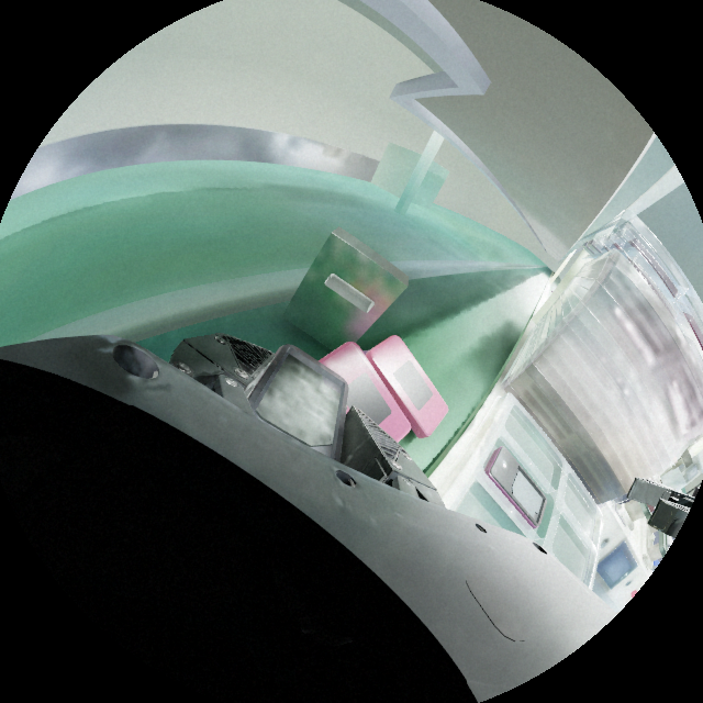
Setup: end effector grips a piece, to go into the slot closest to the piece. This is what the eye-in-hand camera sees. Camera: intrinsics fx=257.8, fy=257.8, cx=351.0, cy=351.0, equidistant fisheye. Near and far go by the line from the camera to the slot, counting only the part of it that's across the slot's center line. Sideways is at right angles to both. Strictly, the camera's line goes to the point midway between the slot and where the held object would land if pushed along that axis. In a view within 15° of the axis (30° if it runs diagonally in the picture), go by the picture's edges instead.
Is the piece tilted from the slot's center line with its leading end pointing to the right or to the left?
left
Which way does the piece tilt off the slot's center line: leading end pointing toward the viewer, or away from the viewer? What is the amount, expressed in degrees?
16.9 degrees away
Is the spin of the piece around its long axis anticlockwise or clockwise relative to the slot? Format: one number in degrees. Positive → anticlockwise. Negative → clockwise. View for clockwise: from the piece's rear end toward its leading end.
-1.3
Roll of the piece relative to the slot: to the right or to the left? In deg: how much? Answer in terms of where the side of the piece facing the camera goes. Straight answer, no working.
1.3 degrees right
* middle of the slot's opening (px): (349, 293)
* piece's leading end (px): (313, 368)
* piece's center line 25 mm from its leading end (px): (305, 388)
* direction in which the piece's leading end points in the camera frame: [0.06, -0.44, 0.90]
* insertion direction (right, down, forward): [0.24, -0.63, 0.74]
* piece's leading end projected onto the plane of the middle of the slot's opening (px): (352, 292)
